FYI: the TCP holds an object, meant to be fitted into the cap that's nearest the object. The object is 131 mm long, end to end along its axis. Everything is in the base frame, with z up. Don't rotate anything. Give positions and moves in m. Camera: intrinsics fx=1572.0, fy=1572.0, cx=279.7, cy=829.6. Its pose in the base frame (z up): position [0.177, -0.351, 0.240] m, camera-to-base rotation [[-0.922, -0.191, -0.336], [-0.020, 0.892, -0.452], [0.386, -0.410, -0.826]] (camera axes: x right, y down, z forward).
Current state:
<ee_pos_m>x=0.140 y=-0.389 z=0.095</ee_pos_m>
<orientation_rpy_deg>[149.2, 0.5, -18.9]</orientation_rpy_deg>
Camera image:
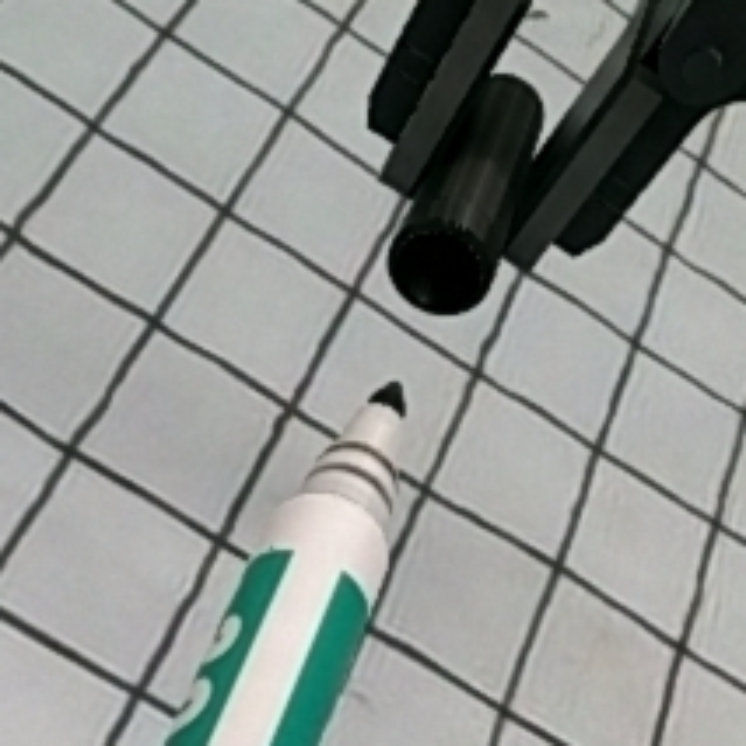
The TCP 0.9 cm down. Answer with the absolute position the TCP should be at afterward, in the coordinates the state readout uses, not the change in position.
x=0.140 y=-0.389 z=0.086
